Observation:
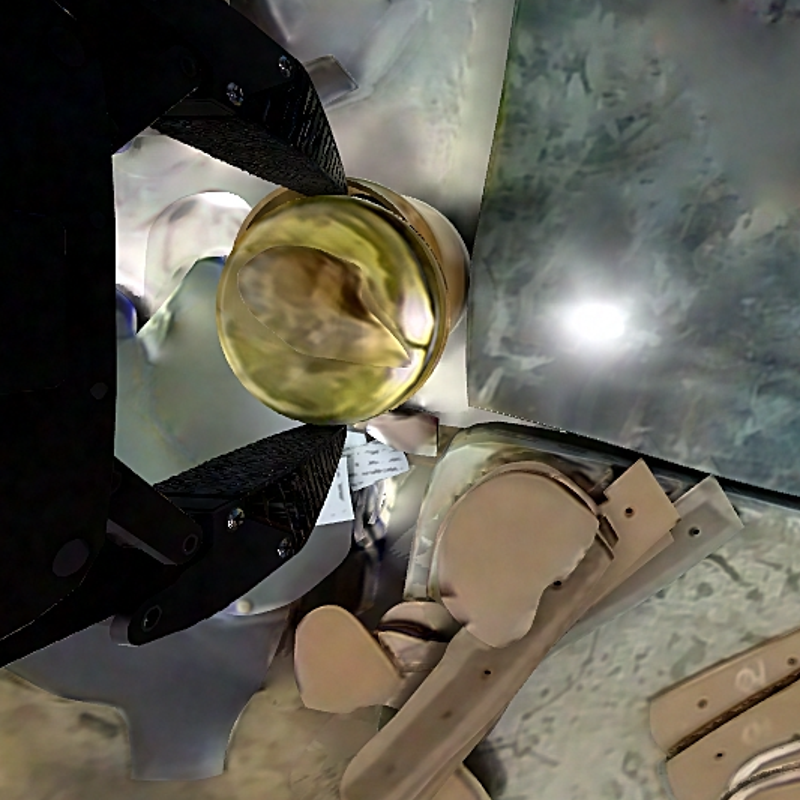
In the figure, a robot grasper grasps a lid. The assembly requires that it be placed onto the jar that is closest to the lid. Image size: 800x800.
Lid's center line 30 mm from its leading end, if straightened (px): (295, 319)
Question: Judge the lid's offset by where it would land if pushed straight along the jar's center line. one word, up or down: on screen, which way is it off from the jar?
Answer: down
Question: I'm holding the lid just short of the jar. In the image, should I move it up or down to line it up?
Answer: up
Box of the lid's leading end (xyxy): [232, 199, 450, 422]
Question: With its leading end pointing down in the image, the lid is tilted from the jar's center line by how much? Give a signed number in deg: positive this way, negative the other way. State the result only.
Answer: +6
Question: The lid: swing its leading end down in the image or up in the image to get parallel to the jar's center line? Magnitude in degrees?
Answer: Up, 6 degrees
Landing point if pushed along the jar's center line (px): (350, 309)
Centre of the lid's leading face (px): (340, 311)
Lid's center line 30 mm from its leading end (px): (294, 309)
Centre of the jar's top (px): (327, 279)
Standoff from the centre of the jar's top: 8 mm
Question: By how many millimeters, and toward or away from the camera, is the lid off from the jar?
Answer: 8 mm toward the camera.
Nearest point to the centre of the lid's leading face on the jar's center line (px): (315, 279)
